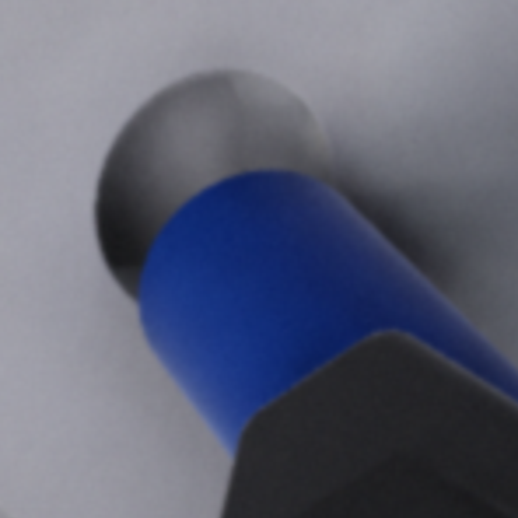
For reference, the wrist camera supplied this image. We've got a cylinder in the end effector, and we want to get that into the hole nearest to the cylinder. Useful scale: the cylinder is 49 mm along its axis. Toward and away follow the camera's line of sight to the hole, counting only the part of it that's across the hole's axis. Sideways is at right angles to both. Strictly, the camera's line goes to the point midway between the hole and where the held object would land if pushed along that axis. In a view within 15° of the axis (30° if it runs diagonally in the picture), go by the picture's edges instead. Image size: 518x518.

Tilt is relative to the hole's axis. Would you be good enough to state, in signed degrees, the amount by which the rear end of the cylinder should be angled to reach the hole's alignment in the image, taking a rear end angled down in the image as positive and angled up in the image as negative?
-8.3°

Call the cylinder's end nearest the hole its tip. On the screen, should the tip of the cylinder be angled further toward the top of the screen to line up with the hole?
No

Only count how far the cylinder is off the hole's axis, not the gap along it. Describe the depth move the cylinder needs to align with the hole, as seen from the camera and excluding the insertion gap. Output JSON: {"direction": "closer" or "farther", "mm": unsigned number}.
{"direction": "closer", "mm": 3}

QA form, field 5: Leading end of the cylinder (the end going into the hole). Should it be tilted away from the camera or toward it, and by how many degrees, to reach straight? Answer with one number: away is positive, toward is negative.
-2.8°

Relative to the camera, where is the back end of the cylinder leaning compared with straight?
Toward the camera

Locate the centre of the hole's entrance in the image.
(217, 198)

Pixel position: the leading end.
(254, 282)

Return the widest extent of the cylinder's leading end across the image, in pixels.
246 px

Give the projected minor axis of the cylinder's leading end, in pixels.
210 px

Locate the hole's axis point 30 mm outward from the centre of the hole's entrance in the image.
(453, 334)

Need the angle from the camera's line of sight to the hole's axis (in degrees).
30.2°

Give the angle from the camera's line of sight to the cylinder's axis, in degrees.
30.2°

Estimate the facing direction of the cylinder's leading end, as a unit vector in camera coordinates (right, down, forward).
[-0.39, -0.35, 0.85]

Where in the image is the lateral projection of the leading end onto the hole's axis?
(242, 212)

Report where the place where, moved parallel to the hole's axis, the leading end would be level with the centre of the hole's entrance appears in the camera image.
(229, 266)
